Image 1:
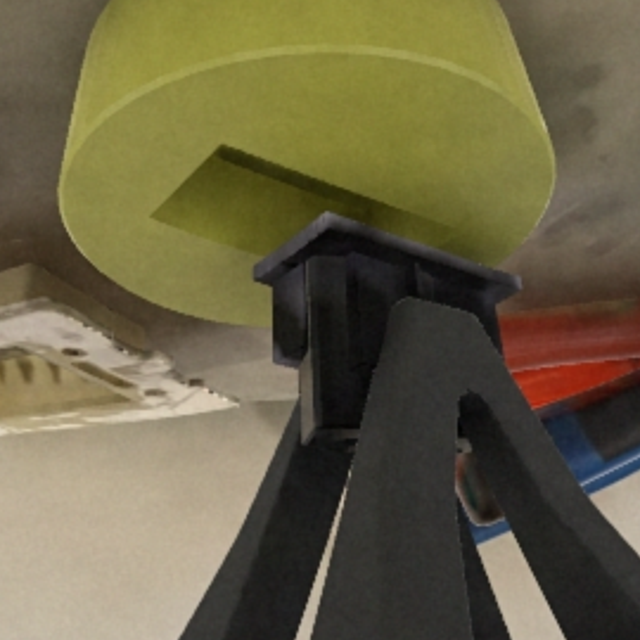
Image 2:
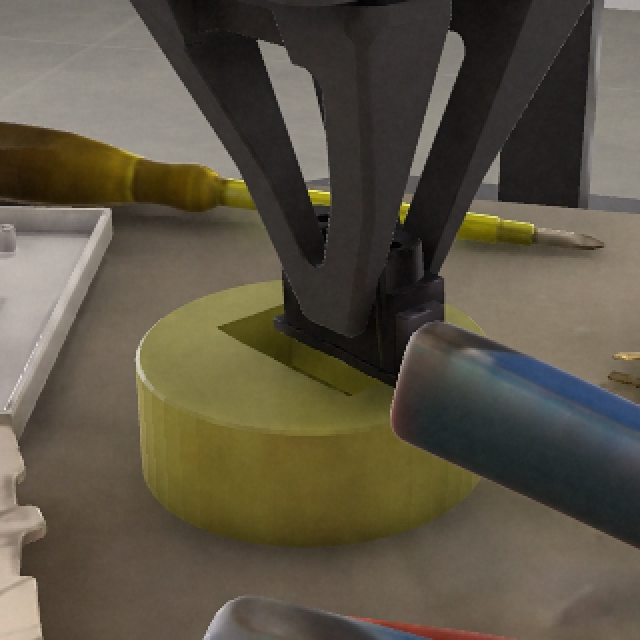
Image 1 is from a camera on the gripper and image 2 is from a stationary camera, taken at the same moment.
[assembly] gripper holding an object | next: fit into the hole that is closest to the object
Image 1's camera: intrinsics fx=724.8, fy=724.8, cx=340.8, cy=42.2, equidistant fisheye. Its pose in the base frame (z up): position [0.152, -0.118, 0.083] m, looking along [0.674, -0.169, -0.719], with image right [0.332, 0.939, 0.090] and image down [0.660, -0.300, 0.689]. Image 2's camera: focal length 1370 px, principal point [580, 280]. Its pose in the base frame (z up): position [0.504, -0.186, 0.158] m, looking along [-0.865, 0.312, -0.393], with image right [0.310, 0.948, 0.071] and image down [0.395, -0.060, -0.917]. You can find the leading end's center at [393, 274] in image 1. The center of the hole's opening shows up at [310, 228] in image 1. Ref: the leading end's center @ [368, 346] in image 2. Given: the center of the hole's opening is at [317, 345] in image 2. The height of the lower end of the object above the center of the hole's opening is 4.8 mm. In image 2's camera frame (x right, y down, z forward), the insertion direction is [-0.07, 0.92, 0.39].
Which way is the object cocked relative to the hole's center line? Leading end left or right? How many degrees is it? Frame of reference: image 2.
0.6 degrees right

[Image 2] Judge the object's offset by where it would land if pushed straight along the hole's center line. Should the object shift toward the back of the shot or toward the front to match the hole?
Toward the back

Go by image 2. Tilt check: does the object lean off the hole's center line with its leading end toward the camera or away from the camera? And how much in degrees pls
0.5 degrees toward

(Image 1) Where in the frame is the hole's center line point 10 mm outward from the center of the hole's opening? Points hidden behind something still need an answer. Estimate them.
[315, 287]

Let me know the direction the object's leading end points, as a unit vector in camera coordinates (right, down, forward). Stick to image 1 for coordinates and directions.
[-0.08, -0.68, 0.72]

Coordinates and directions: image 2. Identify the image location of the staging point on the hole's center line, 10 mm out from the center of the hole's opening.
[317, 303]

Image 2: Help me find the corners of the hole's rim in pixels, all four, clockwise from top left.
[213, 328], [291, 300], [425, 364], [347, 397]

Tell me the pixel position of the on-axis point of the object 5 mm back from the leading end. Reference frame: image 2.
[368, 324]

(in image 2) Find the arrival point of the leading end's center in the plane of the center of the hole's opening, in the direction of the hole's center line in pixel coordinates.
[368, 366]

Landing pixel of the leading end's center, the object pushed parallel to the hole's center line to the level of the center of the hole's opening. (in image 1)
[389, 248]

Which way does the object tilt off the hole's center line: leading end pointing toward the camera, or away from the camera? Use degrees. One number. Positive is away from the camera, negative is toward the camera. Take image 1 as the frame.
0.4

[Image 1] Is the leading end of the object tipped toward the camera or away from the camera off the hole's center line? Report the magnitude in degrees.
0.4 degrees away
